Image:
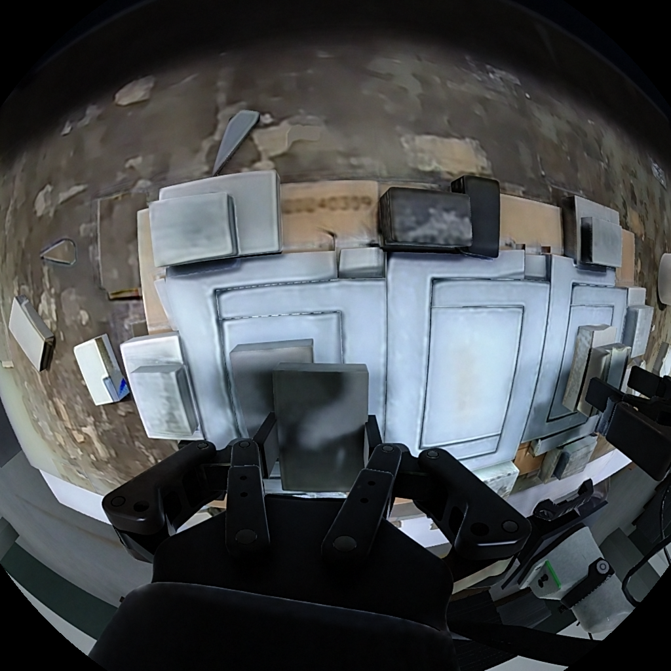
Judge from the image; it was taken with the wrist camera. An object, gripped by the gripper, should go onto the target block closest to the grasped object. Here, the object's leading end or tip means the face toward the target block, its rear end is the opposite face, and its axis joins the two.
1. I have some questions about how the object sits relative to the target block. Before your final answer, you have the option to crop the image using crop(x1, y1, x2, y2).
crop(200, 260, 460, 520)
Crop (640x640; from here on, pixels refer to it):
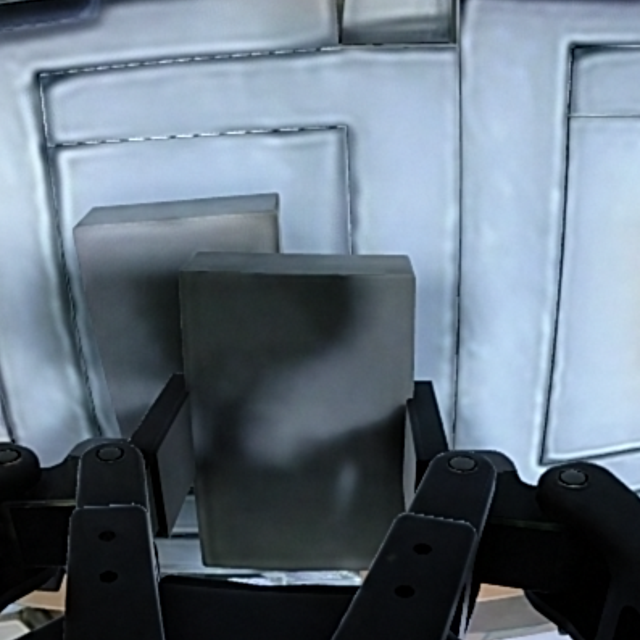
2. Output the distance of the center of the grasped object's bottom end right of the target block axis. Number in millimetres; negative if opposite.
29.4
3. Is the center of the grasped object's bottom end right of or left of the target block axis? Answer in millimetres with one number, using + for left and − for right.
-29.4
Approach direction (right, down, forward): [-0.04, -0.26, 0.96]
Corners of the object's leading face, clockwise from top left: (194, 250), (412, 252), (401, 531), (214, 526)
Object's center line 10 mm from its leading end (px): (301, 424)
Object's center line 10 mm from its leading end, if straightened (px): (304, 428)
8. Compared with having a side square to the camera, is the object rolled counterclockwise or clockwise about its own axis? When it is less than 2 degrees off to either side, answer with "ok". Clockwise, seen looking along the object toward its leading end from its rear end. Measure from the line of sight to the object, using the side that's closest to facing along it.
Counterclockwise
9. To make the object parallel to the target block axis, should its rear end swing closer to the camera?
No
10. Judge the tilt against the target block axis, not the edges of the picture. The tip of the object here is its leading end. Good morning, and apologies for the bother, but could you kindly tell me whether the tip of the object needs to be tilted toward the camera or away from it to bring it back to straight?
Toward
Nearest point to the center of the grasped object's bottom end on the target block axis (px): (185, 391)
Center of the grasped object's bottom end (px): (304, 405)
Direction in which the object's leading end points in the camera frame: [0.03, -0.15, 0.99]
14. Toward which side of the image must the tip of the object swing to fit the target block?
Left
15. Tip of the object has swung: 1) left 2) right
2
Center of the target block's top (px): (191, 367)
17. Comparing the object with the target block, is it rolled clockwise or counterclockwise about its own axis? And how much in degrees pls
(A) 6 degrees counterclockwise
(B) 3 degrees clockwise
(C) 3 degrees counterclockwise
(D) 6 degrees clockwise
B
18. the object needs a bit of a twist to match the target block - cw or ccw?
ccw
